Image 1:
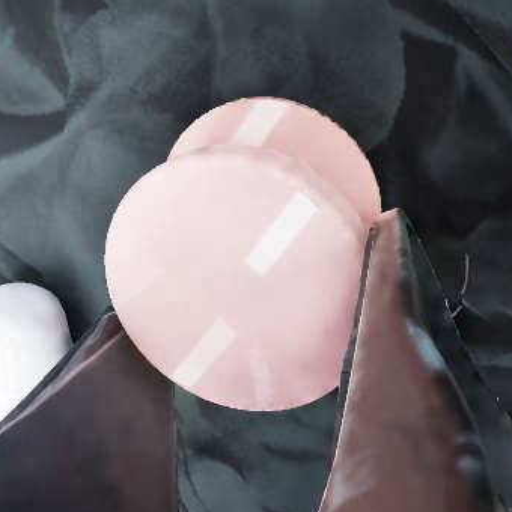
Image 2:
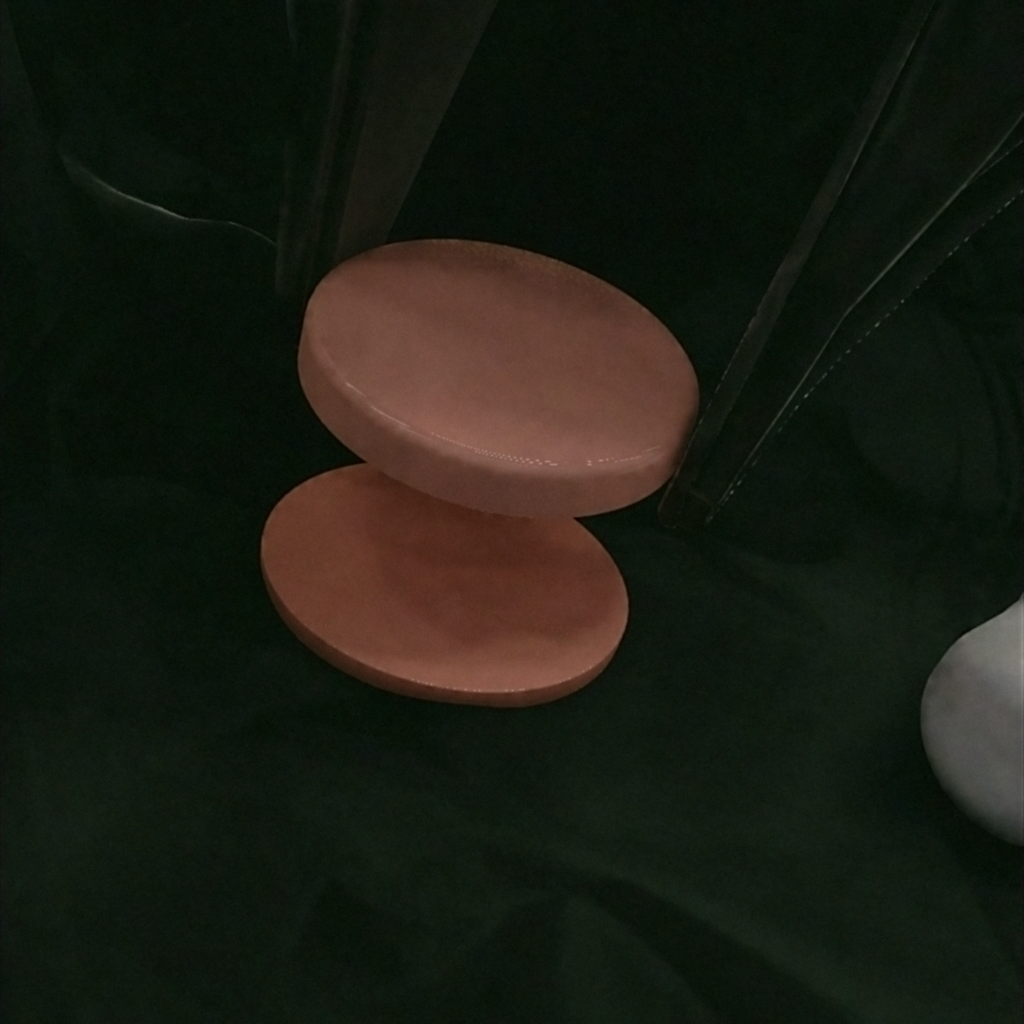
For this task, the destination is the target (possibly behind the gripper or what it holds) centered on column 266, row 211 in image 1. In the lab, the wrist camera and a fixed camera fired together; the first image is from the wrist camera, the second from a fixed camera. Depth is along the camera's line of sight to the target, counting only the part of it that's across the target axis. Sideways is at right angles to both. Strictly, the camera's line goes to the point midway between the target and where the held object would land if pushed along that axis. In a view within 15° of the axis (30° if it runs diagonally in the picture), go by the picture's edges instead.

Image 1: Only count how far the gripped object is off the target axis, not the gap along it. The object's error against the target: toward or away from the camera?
Away
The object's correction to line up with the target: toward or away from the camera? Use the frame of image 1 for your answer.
Toward
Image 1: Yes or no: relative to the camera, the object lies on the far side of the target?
Yes
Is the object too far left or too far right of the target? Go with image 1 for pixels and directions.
right
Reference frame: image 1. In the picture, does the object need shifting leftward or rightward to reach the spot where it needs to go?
It needs shifting leftward.
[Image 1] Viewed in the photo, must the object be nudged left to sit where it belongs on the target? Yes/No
Yes
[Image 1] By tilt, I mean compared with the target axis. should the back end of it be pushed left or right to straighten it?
right
